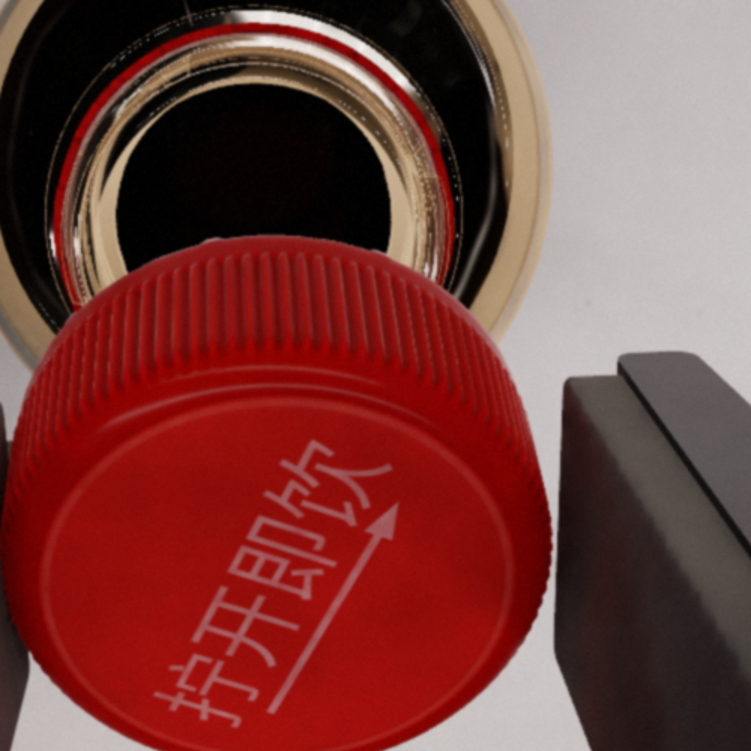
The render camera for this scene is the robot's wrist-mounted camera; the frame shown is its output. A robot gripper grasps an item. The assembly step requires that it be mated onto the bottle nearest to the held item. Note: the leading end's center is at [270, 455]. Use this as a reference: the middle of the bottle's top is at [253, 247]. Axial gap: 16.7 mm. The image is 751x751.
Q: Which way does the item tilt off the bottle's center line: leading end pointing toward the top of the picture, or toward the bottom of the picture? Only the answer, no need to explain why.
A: Up
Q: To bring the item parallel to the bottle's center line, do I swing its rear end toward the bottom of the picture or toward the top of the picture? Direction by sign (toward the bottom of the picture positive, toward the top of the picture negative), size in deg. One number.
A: -21
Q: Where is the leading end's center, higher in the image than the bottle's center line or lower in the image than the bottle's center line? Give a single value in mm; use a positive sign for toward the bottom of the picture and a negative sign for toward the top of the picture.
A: 10
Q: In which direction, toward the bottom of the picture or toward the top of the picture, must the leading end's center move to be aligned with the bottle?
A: Up
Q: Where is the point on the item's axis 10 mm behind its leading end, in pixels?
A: [275, 563]
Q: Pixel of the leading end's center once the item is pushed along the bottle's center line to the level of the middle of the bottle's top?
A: [267, 396]
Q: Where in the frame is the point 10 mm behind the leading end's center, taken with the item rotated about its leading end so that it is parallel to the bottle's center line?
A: [272, 502]
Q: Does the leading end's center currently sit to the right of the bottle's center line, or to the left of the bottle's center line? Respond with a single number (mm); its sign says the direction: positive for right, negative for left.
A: 1
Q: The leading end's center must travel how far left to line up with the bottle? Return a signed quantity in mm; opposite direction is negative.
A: 1
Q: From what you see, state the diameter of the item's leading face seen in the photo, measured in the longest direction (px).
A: 504
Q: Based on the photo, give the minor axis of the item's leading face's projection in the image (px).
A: 411
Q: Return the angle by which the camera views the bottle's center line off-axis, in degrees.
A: 7
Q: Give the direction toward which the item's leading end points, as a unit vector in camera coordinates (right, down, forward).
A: [-0.01, -0.58, 0.81]
